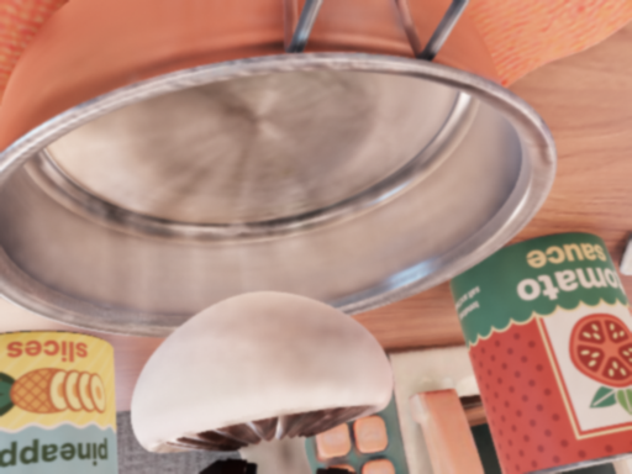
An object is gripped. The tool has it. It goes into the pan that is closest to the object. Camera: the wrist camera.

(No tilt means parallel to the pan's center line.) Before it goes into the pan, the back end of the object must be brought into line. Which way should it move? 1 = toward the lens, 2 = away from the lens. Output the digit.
1

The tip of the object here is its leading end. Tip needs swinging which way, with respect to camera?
Away from the camera.

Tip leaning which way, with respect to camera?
Toward the camera.

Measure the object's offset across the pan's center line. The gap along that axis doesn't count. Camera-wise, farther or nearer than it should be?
Farther

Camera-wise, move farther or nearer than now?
Nearer

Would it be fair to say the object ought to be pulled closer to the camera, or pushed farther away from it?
pulled

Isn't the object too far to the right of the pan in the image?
No

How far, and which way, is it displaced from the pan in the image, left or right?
5.2 mm left
